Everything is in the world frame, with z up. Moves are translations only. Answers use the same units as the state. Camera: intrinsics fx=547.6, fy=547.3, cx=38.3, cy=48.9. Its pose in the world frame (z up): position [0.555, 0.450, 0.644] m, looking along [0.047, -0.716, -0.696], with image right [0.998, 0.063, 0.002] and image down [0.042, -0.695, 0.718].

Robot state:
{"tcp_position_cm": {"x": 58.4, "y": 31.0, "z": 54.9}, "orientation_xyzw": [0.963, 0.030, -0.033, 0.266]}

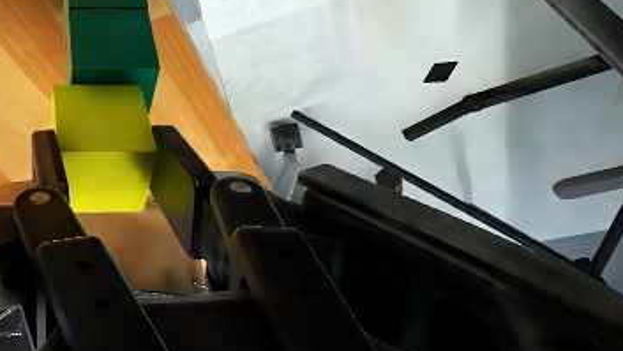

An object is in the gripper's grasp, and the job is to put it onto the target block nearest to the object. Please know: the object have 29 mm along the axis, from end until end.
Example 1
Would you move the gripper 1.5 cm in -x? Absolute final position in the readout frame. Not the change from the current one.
{"x": 56.9, "y": 31.0, "z": 54.9}
